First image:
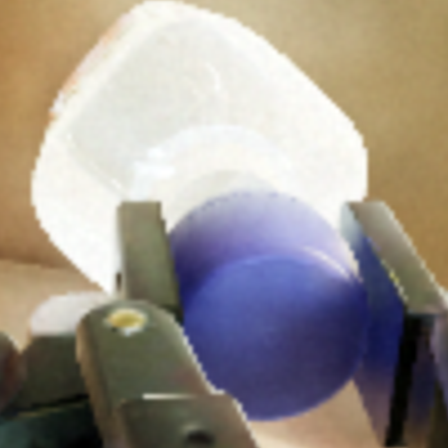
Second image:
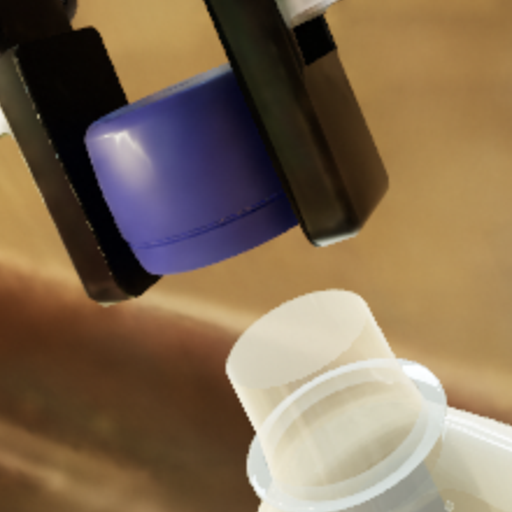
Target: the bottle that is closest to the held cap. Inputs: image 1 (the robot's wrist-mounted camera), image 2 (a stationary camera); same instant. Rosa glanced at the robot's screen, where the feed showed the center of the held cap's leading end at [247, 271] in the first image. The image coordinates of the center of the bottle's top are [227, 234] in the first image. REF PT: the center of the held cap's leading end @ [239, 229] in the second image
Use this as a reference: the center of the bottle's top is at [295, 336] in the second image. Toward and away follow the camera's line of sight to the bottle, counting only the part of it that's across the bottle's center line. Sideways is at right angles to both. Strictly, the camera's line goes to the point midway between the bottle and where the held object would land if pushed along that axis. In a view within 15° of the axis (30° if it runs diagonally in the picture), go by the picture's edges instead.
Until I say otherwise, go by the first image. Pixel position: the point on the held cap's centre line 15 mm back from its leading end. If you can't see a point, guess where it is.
[262, 316]
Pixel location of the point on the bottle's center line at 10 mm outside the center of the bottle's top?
[235, 249]
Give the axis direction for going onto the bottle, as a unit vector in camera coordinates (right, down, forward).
[0.00, -0.22, 0.97]
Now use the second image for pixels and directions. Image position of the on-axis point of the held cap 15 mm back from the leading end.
[196, 133]
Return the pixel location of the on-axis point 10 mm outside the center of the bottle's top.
[267, 282]
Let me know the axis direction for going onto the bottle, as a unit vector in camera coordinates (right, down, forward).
[0.41, 0.83, 0.37]
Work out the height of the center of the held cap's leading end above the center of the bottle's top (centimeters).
1.85
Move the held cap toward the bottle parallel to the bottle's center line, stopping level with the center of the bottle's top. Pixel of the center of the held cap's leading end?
[292, 331]
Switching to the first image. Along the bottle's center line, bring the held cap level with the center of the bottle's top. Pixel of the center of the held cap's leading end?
[232, 243]
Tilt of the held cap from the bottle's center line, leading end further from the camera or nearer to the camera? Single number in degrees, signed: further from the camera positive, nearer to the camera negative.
-8.8
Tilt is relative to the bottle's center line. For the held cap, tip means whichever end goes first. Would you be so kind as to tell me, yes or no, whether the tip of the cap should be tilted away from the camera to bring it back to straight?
Yes
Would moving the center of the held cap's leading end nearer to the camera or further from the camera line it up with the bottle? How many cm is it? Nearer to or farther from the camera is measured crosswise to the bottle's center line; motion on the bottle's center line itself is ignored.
0.17 cm nearer
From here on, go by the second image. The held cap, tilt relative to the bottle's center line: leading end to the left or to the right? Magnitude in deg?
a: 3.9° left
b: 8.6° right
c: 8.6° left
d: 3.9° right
a
